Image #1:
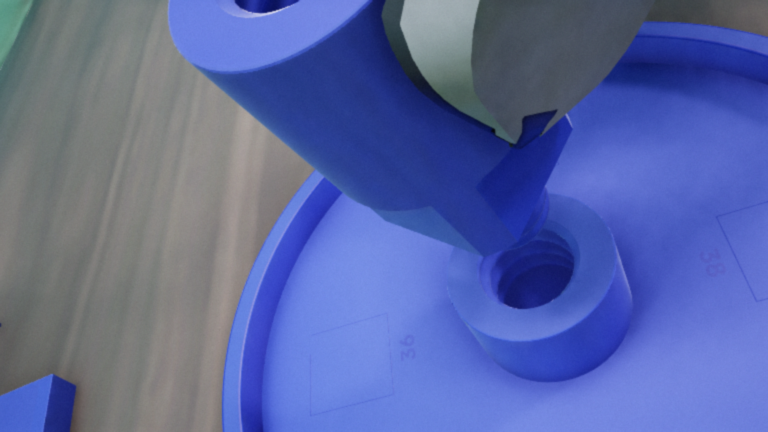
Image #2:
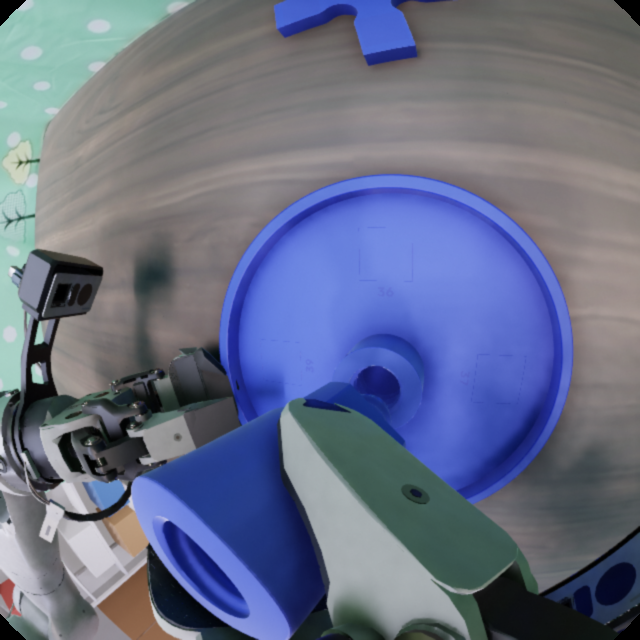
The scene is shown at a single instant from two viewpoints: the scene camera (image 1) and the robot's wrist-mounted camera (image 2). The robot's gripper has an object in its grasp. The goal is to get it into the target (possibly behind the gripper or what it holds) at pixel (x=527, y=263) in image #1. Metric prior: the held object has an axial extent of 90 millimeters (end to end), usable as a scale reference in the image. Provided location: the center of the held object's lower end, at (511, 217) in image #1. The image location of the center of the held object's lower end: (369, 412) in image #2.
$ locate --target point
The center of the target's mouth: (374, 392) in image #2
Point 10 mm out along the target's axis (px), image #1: (516, 242)
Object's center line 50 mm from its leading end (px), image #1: (418, 102)
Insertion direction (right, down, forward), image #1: [0.41, 0.56, 0.72]
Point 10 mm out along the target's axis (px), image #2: (369, 401)
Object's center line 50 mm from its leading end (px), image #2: (305, 477)
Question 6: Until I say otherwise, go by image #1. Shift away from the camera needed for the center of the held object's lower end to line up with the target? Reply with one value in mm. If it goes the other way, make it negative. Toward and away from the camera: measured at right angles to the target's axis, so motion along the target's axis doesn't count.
-1.5
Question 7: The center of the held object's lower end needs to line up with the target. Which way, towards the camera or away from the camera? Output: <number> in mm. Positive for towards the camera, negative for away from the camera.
1.5
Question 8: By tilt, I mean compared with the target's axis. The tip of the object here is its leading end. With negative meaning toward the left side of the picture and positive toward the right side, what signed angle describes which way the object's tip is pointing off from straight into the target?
+6°
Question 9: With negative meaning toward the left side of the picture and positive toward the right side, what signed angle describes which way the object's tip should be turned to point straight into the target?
-6°
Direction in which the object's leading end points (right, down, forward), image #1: [0.47, 0.42, 0.78]
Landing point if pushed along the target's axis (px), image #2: (377, 394)
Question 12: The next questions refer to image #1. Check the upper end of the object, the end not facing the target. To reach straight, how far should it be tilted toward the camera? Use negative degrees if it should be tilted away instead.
-7°
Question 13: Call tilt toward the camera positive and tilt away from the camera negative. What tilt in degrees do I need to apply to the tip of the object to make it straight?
+7°
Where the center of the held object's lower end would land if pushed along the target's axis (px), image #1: (530, 256)
